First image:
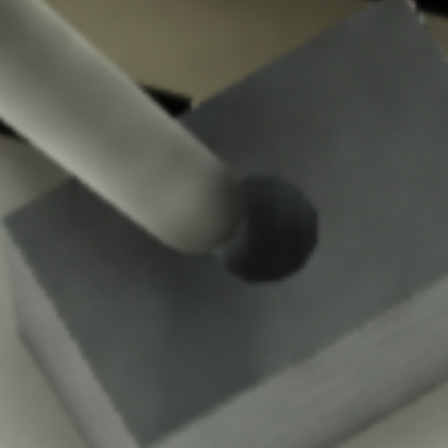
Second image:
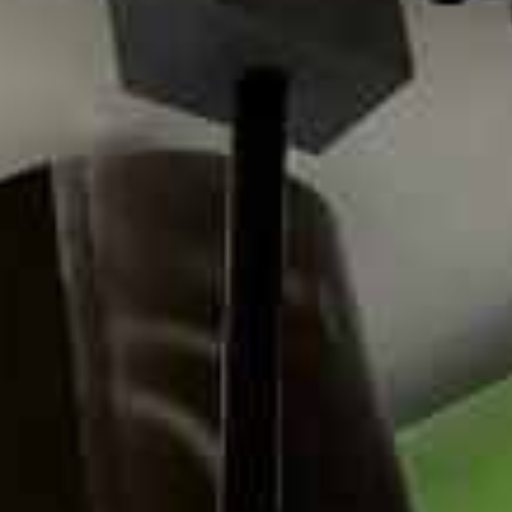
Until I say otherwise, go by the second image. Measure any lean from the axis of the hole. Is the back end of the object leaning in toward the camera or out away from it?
toward
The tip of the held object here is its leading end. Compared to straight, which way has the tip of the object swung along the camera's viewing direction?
Away from the camera
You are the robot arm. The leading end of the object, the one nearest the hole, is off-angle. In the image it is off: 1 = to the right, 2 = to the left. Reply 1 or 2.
1
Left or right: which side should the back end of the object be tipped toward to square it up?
Right
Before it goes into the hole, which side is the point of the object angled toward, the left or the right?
It's angled toward the right.
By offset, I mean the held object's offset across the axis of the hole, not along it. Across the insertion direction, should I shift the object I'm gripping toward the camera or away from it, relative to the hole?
I should shift it away from the camera.
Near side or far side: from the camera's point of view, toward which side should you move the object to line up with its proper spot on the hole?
Far side
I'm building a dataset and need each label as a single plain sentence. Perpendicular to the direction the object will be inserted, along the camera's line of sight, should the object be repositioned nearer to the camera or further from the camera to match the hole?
It should be repositioned further from the camera.
